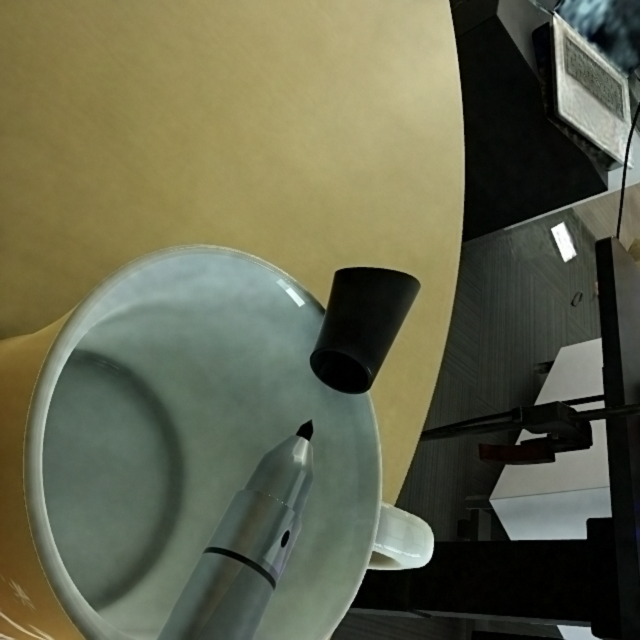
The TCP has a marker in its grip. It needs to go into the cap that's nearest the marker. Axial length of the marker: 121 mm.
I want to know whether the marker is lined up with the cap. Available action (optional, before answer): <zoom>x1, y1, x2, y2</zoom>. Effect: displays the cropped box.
<zoom>220, 300, 420, 500</zoom>
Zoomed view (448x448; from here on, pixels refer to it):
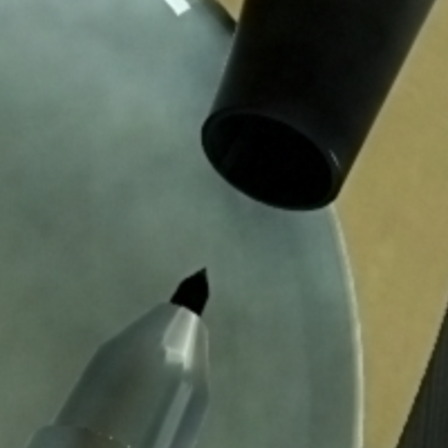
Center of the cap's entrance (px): [270, 160]
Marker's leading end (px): [206, 266]
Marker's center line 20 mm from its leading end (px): [124, 436]
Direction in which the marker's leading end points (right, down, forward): [0.37, -0.67, 0.64]
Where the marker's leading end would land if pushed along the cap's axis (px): [259, 165]
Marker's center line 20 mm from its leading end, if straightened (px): [118, 433]

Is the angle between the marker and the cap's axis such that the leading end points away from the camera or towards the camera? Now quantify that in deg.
0°

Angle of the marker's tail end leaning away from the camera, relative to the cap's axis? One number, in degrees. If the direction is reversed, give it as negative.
0

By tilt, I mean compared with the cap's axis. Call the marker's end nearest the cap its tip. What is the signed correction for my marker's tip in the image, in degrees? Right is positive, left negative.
2°

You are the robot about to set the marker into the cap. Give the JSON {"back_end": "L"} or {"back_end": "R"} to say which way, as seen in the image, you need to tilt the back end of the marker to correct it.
{"back_end": "L"}
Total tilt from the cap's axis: 2°
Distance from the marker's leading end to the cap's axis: 1.8 mm
